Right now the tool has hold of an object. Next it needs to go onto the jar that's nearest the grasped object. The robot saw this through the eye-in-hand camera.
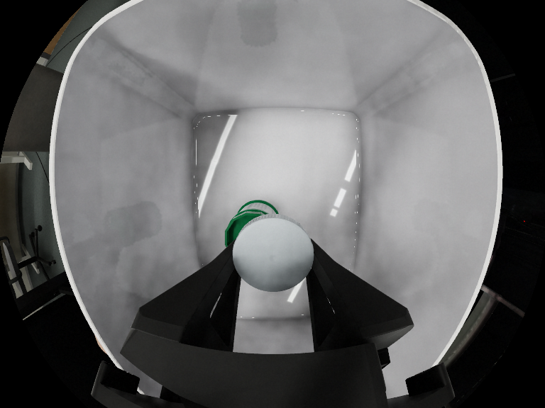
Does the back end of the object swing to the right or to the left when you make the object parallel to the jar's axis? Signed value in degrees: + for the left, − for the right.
0

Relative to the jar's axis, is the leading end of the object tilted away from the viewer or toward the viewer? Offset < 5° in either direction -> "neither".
neither
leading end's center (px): (273, 251)
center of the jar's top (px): (251, 240)
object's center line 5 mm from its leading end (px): (273, 254)
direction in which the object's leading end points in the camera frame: [0.01, -0.12, 0.99]
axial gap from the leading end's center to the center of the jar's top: 16.6 mm
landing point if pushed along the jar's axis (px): (273, 241)
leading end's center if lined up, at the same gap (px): (248, 250)
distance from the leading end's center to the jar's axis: 13.5 mm
